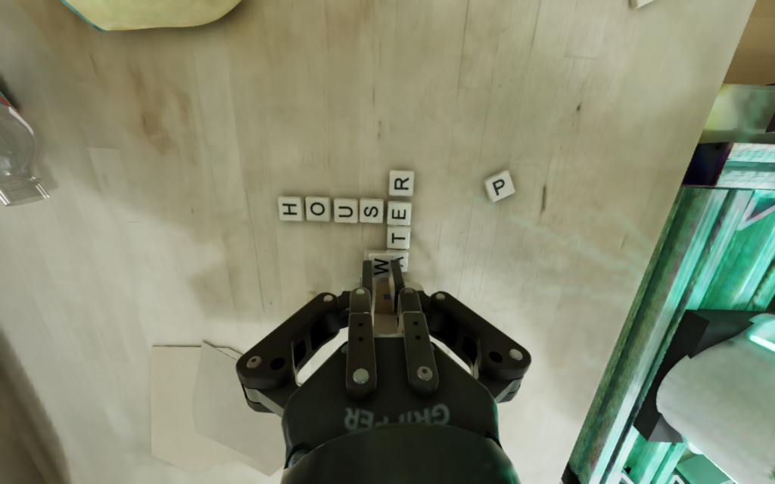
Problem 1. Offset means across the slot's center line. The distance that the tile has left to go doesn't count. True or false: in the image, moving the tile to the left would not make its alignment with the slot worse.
False
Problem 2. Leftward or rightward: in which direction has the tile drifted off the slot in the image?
Leftward
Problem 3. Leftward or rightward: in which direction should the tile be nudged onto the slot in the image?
Rightward
